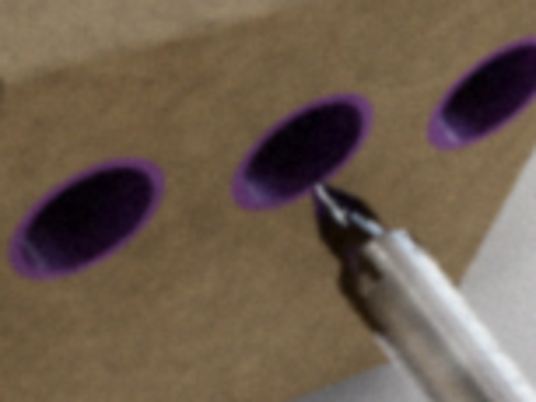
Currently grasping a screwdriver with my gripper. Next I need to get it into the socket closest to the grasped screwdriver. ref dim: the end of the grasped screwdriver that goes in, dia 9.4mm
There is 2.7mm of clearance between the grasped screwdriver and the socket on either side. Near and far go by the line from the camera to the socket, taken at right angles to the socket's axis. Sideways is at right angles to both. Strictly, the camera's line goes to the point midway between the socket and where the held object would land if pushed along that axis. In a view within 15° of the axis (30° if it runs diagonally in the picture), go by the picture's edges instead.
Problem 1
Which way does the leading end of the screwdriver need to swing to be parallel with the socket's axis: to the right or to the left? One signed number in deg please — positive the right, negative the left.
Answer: 1
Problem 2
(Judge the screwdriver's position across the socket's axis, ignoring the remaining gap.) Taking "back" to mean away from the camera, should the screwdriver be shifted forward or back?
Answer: forward
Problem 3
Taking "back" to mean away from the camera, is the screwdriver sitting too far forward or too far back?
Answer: too far back
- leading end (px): (315, 185)
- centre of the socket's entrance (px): (303, 153)
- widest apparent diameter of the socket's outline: 142 px
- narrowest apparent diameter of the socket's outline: 65 px
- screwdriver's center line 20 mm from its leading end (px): (421, 322)
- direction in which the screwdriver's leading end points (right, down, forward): [-0.51, -0.73, 0.45]
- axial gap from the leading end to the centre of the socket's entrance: 3 mm
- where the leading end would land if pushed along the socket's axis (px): (302, 166)
